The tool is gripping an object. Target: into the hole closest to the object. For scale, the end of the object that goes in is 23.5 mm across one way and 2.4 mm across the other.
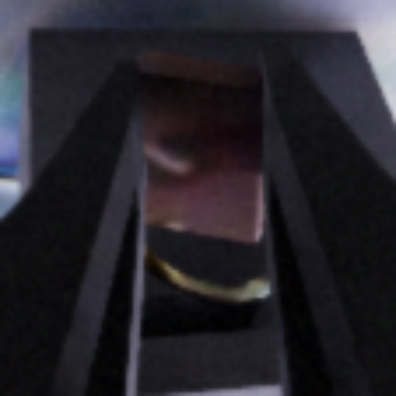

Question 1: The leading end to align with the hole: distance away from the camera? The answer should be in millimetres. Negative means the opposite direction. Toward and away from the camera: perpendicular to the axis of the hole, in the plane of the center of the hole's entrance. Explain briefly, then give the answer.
Leading end at (207,296), hole at (178,314)
Gap along the axis ≈ 0.7 mm
Pushed straight in, it lands at (207,298)
Its miss has a component of 24.2 px away from the camera
Scale that way ≈ 6.38 px/mm
Offset = 24.2 / 6.38 = 3.8 mm
=> -3.8
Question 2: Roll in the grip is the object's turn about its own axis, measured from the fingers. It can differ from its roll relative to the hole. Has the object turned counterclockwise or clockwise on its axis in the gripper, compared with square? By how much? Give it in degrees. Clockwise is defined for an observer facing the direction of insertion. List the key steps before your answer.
Across its leading end, its midline runs from (171,288) to (245,303)
Square in the fingers, that would run from (170,297) to (245,294)
So it's rolled about 14° clockwise
=> clockwise, 14°
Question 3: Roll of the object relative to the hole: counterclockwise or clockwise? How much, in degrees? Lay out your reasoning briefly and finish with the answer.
Across its leading end, its midline runs from (171,288) to (245,303)
Matched to the hole, that would run from (170,303) to (245,289)
So it's rolled about 23° clockwise
=> clockwise, 23°
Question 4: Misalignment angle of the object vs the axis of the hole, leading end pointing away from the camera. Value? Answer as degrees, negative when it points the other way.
3
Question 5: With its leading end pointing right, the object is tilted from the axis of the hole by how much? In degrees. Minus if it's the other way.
11
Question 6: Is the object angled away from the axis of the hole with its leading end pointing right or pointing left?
right
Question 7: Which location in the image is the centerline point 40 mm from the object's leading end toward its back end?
(200,108)
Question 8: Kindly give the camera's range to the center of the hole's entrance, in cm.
14.5 cm
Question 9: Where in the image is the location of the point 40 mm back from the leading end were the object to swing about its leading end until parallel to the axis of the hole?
(262,109)
